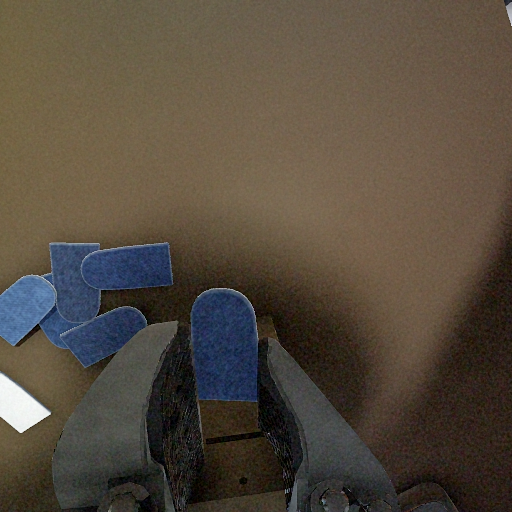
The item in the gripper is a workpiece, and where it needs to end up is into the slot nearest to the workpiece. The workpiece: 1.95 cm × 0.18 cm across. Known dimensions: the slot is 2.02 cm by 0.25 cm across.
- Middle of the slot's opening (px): (237, 437)
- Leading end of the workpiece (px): (229, 399)
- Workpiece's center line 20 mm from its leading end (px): (224, 342)
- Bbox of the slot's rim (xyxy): [205, 430, 269, 444]
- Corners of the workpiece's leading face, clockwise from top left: (198, 395), (262, 398), (261, 402), (196, 399)
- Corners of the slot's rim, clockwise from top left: (205, 438), (268, 430), (269, 436), (205, 444)

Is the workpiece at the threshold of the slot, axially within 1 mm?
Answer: No
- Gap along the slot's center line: 1.74 cm
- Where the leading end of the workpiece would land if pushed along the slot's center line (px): (233, 443)
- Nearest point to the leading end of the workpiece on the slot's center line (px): (234, 393)

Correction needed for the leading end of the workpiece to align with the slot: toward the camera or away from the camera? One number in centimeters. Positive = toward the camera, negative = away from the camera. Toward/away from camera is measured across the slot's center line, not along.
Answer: -0.23

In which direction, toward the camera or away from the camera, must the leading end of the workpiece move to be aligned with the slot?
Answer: Away

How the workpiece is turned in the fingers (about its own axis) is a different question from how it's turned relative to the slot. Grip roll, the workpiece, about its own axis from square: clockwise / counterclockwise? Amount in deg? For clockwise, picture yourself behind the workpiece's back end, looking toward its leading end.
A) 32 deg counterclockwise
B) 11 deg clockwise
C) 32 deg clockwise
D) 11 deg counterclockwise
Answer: B

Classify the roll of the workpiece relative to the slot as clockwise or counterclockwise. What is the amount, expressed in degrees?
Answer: 13 deg clockwise

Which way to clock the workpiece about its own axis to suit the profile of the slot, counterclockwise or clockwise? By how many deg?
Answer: 13 deg counterclockwise
